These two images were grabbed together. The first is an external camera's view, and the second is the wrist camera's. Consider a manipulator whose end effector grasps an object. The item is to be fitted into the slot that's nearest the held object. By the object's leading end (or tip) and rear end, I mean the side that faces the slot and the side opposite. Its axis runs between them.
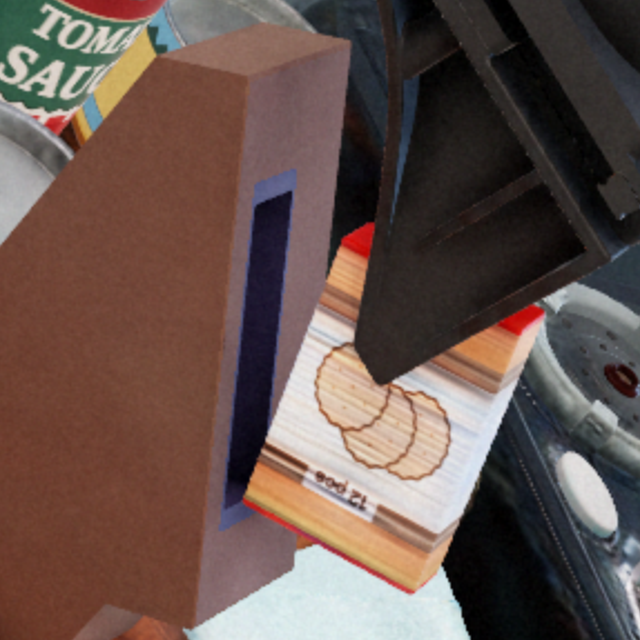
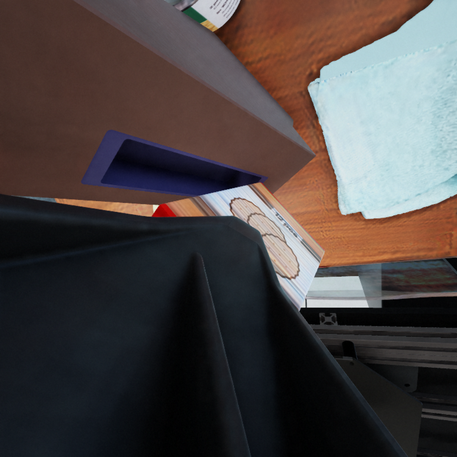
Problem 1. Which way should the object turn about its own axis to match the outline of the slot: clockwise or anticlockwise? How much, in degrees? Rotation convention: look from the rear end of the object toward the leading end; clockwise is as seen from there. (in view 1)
Clockwise, 1°
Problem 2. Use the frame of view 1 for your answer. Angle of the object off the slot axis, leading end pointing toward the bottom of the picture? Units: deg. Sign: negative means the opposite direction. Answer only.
-13
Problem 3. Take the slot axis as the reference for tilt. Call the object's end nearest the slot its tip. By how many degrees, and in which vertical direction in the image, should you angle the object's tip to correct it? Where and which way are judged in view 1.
13° down
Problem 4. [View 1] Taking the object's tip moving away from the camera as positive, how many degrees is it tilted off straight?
-9°
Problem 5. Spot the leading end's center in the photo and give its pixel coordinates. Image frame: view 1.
x=304, y=363
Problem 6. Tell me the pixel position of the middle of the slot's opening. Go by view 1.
x=258, y=351
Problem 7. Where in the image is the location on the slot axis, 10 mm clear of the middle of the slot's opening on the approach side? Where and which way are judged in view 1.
x=294, y=360
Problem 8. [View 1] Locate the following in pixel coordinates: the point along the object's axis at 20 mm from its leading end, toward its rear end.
x=376, y=401
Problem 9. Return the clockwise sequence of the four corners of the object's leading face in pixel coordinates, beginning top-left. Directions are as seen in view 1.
x=342, y=236, x=370, y=219, x=268, y=483, x=239, y=503
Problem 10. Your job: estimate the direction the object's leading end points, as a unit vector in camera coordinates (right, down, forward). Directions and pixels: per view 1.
[-0.83, -0.45, 0.33]
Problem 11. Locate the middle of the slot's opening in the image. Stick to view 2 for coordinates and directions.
x=201, y=179
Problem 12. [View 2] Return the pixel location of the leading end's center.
x=214, y=202
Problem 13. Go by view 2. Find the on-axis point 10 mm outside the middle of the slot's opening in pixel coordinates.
x=211, y=197
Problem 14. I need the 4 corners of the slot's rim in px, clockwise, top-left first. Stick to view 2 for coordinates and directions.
x=125, y=138, x=262, y=177, x=238, y=200, x=99, y=183
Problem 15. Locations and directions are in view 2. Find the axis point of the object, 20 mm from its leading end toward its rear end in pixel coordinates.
x=247, y=239
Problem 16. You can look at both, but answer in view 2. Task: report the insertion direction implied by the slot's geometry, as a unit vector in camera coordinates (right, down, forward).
[-0.47, -0.82, 0.34]
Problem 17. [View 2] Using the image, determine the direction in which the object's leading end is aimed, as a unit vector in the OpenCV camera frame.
[-0.65, -0.74, 0.15]
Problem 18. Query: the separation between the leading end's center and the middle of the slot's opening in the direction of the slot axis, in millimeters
12.6 mm
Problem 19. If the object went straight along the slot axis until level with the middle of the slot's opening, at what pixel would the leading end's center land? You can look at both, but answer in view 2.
x=201, y=179
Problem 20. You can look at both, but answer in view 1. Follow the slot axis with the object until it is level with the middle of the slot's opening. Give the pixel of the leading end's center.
x=258, y=351
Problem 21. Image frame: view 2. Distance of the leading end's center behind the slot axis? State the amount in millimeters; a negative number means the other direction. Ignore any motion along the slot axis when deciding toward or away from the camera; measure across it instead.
0.0
